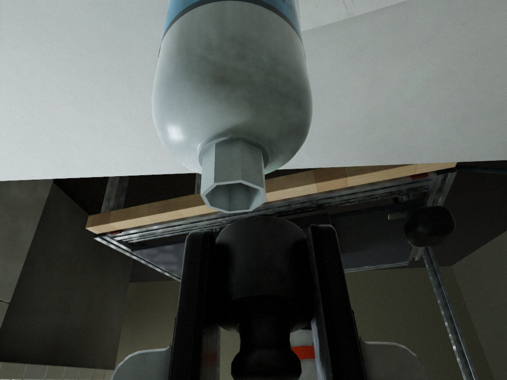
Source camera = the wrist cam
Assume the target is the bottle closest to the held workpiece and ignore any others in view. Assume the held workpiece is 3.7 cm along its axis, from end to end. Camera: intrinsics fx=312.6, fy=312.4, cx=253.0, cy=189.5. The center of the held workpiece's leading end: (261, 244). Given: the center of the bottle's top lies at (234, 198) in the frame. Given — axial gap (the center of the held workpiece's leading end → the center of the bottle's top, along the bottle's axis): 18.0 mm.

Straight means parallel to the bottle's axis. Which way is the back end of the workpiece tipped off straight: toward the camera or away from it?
The back end is tipped toward the camera.

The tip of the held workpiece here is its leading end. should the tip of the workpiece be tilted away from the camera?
no

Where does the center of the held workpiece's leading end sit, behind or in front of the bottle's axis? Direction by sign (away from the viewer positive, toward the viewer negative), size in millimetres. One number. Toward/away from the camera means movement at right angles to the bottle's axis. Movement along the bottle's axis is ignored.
-3.1

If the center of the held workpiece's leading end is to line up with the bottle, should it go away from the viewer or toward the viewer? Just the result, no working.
Away

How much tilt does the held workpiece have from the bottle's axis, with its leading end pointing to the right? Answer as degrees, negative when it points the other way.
1

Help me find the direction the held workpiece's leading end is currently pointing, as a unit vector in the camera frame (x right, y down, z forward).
[-0.01, -0.70, 0.71]

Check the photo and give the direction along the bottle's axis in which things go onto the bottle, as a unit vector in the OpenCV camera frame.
[-0.04, -0.85, 0.52]

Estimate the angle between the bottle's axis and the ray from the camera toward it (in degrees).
60

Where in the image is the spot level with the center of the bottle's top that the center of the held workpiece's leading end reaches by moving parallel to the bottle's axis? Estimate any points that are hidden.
(258, 192)

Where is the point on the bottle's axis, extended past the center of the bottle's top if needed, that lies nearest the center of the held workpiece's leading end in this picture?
(234, 248)
